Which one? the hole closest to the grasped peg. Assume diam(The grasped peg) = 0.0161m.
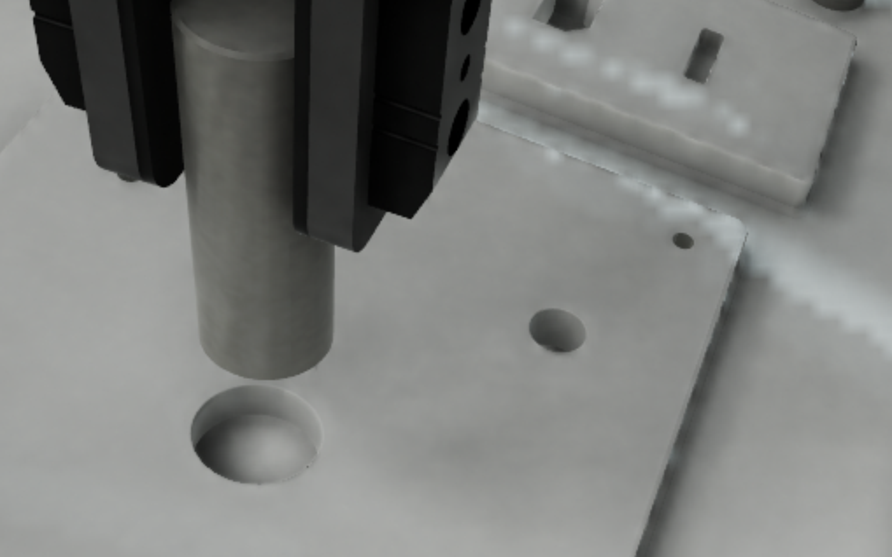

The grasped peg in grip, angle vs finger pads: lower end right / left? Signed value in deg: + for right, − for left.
0
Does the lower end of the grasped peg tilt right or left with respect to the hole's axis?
Right
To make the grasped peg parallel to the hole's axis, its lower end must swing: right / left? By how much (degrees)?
Left, 3°
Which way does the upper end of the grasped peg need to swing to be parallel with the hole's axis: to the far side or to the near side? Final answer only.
Near side
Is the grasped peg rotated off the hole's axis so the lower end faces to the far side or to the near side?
Near side
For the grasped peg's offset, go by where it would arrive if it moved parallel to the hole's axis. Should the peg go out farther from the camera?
Yes
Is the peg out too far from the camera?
No
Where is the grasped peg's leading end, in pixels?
(267, 334)
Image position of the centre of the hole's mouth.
(257, 432)
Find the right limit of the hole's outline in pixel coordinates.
(321, 435)
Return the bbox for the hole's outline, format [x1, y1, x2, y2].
[191, 385, 321, 482]
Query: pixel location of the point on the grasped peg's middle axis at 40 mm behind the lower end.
(257, 81)
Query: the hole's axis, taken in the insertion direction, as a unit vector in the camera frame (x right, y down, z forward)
[-0.29, 0.59, 0.75]
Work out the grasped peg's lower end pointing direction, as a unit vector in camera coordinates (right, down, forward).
[-0.23, 0.62, 0.75]
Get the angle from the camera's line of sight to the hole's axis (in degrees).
37°
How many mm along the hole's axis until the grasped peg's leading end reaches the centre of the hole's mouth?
25.5 mm
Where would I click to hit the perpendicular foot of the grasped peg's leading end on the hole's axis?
(262, 313)
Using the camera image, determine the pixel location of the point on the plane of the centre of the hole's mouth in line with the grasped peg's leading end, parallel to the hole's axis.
(261, 452)
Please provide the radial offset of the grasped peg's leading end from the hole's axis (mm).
3.5 mm
